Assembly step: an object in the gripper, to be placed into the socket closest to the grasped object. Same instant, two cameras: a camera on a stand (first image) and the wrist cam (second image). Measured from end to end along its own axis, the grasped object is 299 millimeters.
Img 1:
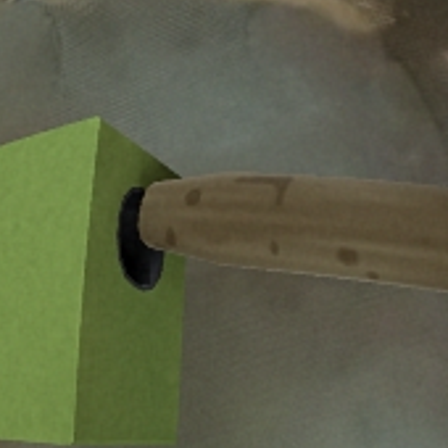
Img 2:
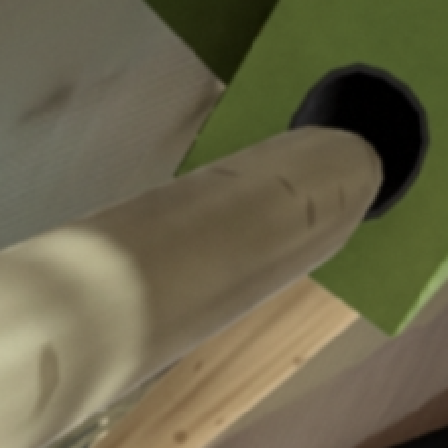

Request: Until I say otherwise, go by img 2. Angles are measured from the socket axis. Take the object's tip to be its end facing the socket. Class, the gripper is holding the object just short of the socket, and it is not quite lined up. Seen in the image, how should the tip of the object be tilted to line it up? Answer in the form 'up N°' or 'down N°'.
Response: up 8°
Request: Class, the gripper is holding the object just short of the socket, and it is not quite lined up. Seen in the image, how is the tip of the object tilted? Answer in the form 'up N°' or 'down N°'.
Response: down 8°
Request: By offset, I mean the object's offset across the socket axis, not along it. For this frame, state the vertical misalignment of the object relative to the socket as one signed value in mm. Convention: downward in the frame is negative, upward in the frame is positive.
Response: -5.0 mm
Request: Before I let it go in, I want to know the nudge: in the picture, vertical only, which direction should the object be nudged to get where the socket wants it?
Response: Up
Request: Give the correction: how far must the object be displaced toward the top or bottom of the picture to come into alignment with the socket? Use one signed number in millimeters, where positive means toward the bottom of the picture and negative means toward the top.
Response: -5.0 mm
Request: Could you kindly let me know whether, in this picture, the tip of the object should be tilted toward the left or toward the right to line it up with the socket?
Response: The tip should be tilted toward the right.
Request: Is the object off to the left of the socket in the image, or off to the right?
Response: It's off to the left.
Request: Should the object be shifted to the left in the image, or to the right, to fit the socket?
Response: It should be shifted to the right.
